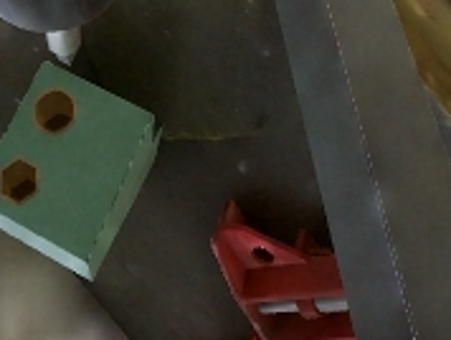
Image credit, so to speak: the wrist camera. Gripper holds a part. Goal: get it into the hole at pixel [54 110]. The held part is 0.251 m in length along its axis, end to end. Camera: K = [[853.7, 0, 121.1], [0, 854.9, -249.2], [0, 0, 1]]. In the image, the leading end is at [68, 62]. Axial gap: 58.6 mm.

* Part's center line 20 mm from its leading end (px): [63, 38]
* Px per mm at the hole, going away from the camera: 2.9
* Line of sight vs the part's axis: 19 deg
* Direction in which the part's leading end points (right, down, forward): [0.02, 0.63, 0.78]
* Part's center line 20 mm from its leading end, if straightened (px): [64, 38]
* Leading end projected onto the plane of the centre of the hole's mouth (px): [78, 118]
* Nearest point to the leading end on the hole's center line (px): [40, 53]
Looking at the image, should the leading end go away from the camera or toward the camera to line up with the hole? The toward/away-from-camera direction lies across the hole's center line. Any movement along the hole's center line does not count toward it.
Away
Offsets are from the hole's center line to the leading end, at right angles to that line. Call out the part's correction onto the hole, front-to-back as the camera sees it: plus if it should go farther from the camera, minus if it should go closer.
+5 mm
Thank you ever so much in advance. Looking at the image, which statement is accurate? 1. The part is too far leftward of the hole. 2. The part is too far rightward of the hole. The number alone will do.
2
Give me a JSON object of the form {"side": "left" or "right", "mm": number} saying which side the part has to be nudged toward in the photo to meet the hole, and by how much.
{"side": "left", "mm": 8}
